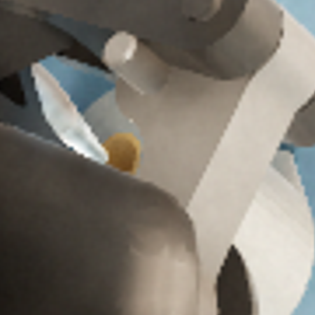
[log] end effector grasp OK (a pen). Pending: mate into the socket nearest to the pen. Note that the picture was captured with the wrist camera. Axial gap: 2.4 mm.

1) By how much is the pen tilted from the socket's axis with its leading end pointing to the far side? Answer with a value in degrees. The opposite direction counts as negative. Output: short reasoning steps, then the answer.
Leading end at x=103, y=160
10 mm back along its center line: x=73, y=130
If it were straight, that would be at x=73, y=137
The difference has a component of 4.8 px to the far side
At about 2.55 px/mm, that's 4.8 / 2.55 = 1.9 mm
Its back end leans asin(1.9 / 10) = 11° that way, so its leading end points to the near side
Final answer: -11

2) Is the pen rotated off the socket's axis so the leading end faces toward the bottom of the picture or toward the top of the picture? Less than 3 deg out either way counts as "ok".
down

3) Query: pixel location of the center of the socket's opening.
x=111, y=166

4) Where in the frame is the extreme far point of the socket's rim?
x=97, y=154

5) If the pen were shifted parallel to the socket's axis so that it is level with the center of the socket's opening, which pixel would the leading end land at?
x=111, y=166
